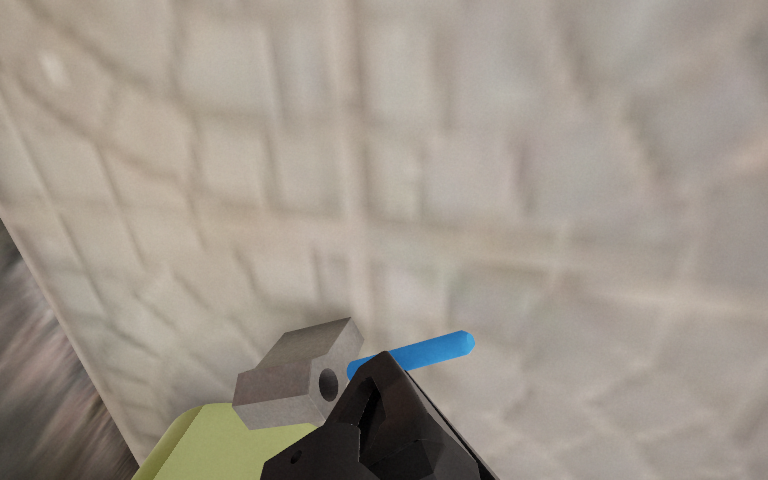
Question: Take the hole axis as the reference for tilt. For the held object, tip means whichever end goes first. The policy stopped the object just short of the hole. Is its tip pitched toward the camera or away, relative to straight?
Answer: Its tip is pitched away from the camera.
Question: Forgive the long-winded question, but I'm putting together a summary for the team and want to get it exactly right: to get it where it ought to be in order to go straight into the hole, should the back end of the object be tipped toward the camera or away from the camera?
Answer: Away
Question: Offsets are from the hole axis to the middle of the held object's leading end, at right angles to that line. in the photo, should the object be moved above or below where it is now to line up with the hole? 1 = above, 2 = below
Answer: 2
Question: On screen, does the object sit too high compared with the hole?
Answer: Yes
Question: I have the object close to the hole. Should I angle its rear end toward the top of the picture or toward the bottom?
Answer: Bottom
